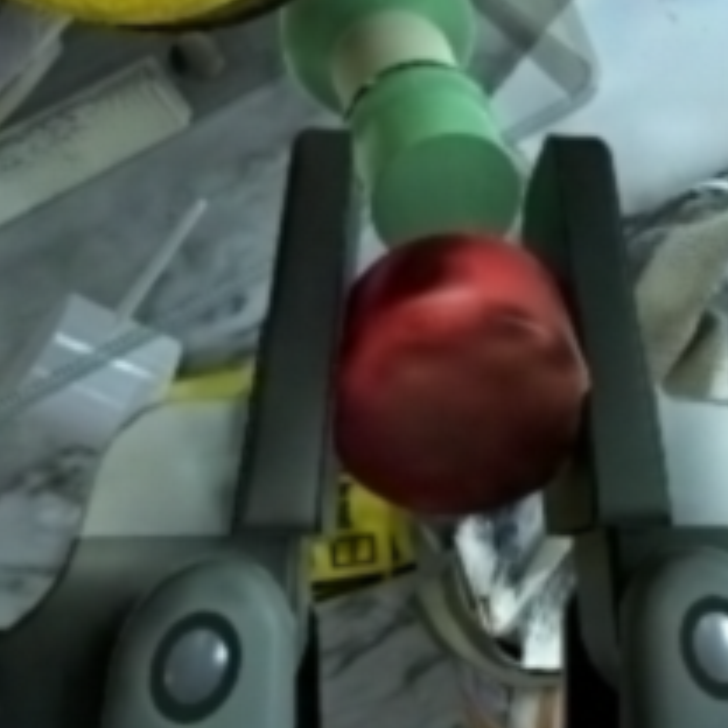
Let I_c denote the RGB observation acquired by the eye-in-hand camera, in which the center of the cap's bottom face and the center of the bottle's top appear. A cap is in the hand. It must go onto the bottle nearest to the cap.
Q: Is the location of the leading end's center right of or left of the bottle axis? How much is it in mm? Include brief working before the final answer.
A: Leading end at [453, 326], bottle at [448, 202]
Gap along the axis ≈ 24.9 mm
Pushed straight on, it lands at [414, 207]
Its miss has a component of 34.0 px left
Scale that way ≈ 7.25 px/mm
Offset = 34.0 / 7.25 = 4.7 mm
Final answer: 4.7 mm left
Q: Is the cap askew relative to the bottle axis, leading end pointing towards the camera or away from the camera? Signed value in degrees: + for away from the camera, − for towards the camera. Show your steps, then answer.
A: Leading end at [453, 326]
10 mm back along its center line: [456, 400]
If it were straight, that would be at [476, 398]
The difference has a component of 4.4 px towards the camera
At about 8.15 px/mm, that's 4.4 / 8.15 = 0.5 mm
Its tail end leans asin(0.5 / 10) = 3° that way, so its leading end points away from the camera
Final answer: 3
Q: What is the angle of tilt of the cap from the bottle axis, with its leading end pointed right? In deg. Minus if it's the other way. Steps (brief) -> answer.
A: Leading end at [453, 326]
10 mm back along its center line: [456, 400]
If it were straight, that would be at [476, 398]
The difference has a component of 19.3 px left
At about 10.99 px/mm, that's 19.3 / 10.99 = 1.8 mm
Its tail end leans asin(1.8 / 10) = 10° that way, so its leading end points right
Final answer: 10
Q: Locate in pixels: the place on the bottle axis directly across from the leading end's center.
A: [497, 319]
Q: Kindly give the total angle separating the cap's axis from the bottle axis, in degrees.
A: 11
